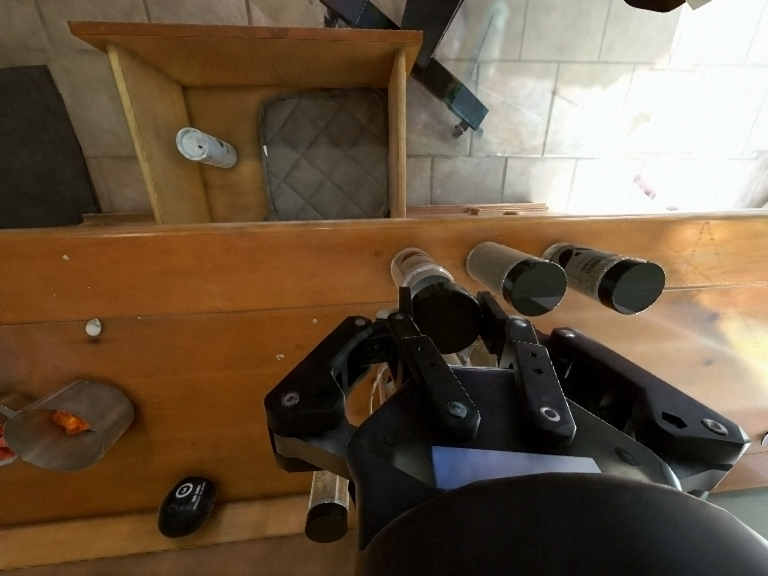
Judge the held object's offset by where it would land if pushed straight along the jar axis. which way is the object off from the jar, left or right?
left

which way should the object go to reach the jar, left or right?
right

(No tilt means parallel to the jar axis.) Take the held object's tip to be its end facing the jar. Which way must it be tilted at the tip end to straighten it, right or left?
left

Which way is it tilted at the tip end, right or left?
right

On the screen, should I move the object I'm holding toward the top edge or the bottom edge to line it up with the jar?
bottom

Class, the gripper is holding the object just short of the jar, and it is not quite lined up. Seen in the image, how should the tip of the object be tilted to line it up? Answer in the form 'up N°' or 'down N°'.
down 4°

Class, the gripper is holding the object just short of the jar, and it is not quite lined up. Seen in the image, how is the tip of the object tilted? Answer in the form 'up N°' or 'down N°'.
up 4°
